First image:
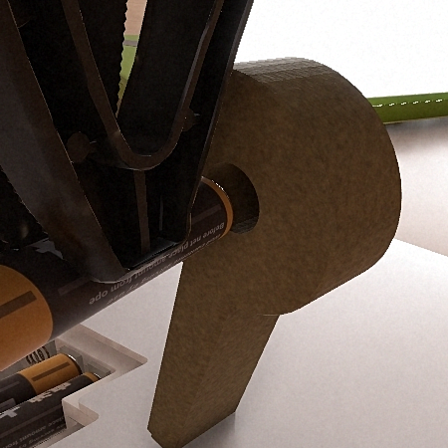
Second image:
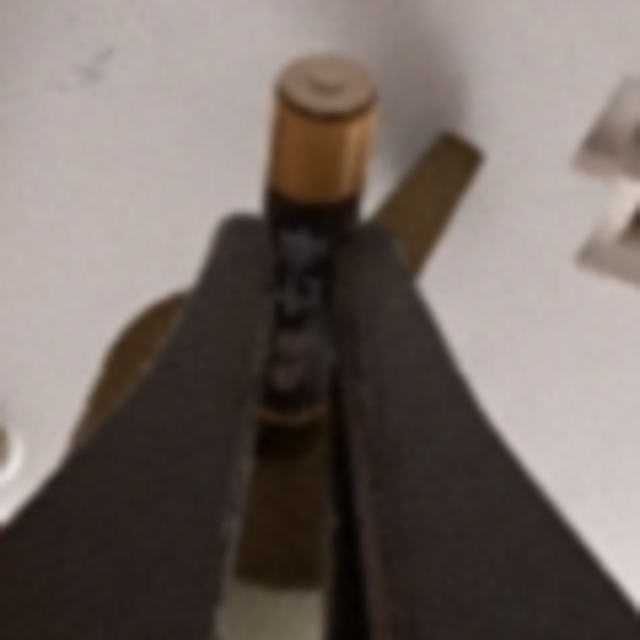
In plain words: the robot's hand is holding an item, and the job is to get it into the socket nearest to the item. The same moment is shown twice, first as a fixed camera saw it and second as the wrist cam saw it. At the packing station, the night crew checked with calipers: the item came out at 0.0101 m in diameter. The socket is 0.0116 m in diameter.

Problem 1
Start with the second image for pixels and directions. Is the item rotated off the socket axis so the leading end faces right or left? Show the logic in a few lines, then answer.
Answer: Leading end at [287, 390]
30 mm back along its center line: [314, 188]
If it were straight, that would be at [386, 202]
The difference has a component of 70.1 px left
At about 9.76 px/mm, that's 70.1 / 9.76 = 7.2 mm
Its back end leans asin(7.2 / 30) = 14° that way, so its leading end points right
So: right

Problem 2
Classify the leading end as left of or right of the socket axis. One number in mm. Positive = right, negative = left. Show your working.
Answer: Leading end at [287, 390], socket at [273, 418]
Gap along the axis ≈ 5.0 mm
Pushed straight in, it lands at [272, 419]
Its miss has a component of 0.6 px left
Scale that way ≈ 8.78 px/mm
Offset = 0.6 / 8.78 = 0.1 mm
So: -0.1

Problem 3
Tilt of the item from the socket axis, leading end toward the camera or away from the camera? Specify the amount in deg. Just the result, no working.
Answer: 5 degrees away

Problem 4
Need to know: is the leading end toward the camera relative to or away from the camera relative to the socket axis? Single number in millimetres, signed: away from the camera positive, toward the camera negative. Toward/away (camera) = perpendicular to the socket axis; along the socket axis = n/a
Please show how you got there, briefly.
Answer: The second image: leading end at [287, 390], socket at [273, 418]
The first image: leading end at [205, 206], socket at [231, 198]
Let g be the gap along the axis, d the offset away from the second image's camera, and s the offset to the right in the second image
s ≈ -0.1 mm
In the second image it looks 3.2 mm out along the axis: 0.67 g + 0.74 d = 3.2
In the first image it looks -0.1 mm across the axis (down is positive): 0.71 d - 0.7 s = -0.1
Solving: g = 5.0 mm, d = -0.2 mm
So: -0.2
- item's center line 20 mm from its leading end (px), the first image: [103, 259]
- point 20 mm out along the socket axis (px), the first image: [109, 238]
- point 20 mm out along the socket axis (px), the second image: [335, 300]
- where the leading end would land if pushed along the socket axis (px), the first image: [232, 197]
